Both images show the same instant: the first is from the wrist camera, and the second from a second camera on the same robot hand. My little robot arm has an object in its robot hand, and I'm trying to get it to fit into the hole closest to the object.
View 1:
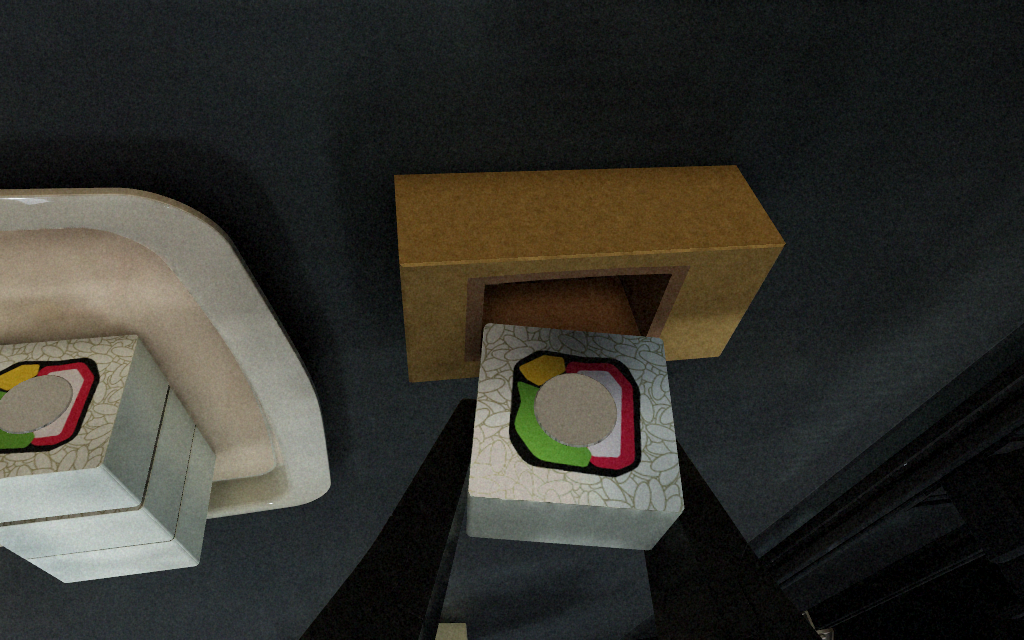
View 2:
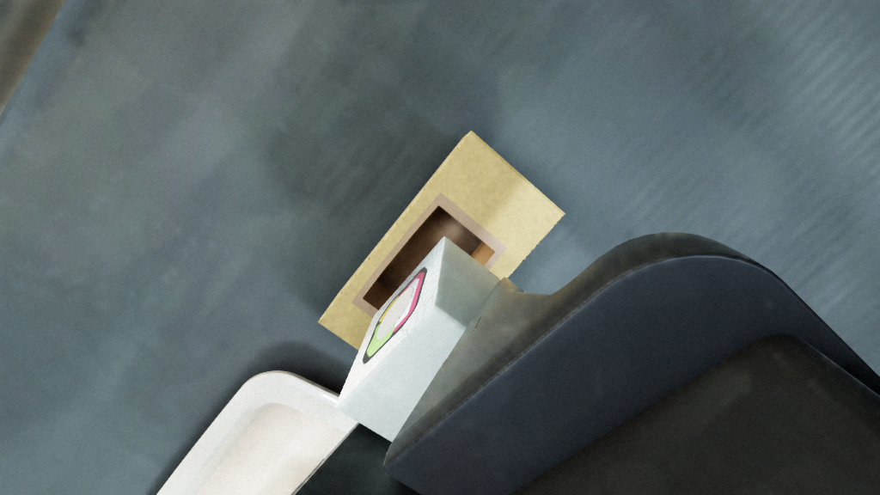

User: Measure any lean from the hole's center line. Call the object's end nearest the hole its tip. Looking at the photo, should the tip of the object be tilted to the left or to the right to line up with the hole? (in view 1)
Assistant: To the left.
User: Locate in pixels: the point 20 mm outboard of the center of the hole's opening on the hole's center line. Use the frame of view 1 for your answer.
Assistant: [593, 390]
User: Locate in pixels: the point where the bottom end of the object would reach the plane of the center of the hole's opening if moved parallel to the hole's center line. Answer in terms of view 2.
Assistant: [433, 288]
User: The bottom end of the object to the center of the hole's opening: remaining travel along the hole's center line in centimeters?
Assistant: 0.85 cm
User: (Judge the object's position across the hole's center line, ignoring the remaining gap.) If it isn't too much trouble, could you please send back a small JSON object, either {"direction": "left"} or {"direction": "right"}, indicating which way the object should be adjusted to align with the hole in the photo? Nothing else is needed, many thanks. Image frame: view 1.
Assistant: {"direction": "right"}
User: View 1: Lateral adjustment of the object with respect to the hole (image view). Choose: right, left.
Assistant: Right
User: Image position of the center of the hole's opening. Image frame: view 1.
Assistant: [571, 316]
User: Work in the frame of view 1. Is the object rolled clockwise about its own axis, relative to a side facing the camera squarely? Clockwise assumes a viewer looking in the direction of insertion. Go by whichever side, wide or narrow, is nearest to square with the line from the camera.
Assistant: Yes
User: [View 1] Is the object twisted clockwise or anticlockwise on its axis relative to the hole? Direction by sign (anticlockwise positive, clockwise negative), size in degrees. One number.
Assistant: +1
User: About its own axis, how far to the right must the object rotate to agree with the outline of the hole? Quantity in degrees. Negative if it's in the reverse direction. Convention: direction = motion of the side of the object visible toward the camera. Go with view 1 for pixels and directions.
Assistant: +1
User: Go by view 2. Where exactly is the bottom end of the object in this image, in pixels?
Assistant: [433, 297]
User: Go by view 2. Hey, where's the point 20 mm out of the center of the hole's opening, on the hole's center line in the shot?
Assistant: [427, 297]
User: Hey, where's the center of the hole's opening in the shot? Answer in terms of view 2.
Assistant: [428, 275]
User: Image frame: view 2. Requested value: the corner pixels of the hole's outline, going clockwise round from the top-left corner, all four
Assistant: [437, 204], [496, 252], [419, 340], [361, 297]
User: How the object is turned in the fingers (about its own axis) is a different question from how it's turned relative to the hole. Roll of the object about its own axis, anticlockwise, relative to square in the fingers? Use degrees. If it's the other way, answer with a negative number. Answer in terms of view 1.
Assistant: 0
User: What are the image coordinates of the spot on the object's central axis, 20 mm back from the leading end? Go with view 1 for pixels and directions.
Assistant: [567, 440]
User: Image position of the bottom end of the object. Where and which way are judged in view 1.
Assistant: [566, 358]
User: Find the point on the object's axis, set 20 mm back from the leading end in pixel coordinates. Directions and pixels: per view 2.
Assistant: [427, 337]
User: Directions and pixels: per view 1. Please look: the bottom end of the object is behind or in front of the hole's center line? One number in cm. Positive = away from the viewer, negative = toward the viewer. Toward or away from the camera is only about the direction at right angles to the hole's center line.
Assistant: +0.34
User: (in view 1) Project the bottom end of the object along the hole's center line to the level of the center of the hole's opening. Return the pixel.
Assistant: [558, 328]
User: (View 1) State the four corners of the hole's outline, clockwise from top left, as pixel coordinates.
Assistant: [484, 283], [672, 272], [643, 343], [479, 356]
